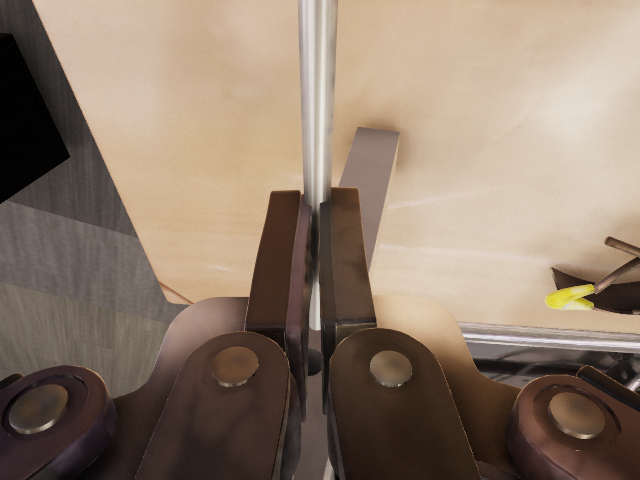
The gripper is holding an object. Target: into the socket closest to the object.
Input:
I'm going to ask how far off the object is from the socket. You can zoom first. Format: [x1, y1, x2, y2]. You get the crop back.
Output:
[230, 240, 390, 400]
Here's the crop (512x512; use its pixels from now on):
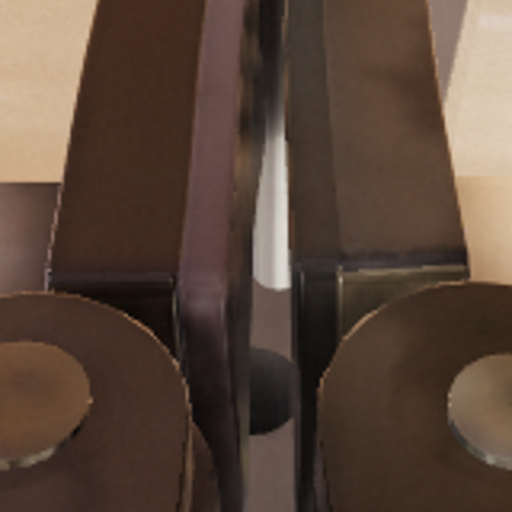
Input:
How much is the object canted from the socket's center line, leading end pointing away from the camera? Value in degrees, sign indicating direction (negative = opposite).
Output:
-3
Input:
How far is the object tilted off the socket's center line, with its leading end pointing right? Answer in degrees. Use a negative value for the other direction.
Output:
-1
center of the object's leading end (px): [279, 268]
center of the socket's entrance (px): [252, 389]
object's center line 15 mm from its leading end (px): [274, 142]
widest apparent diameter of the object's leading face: 59 px
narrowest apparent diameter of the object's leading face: 49 px
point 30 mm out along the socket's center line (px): [235, 192]
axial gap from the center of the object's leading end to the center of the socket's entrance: 19.6 mm
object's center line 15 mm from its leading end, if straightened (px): [273, 153]
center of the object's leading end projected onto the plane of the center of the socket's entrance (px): [285, 388]
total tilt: 4 degrees
